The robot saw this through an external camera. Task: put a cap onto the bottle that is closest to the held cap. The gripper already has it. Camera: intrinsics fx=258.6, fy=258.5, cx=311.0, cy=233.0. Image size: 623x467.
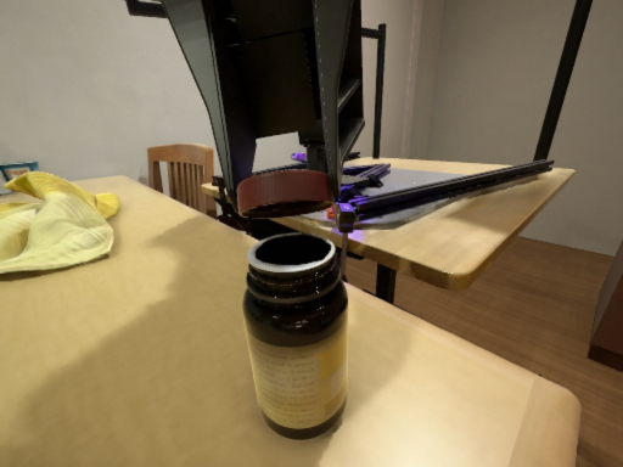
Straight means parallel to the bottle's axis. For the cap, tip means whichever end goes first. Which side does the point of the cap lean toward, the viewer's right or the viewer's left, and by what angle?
The viewer's right, 2.1°
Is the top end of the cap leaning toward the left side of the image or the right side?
Left side
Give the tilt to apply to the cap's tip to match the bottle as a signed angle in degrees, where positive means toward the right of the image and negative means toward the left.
-2.1°
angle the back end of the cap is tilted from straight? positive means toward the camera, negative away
-25.6°
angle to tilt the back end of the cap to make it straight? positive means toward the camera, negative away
+25.6°
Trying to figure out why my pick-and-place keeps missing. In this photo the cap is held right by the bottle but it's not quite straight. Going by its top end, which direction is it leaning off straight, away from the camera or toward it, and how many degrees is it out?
Away from the camera, 25.6°
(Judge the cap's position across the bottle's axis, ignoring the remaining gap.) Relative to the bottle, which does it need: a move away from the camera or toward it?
toward
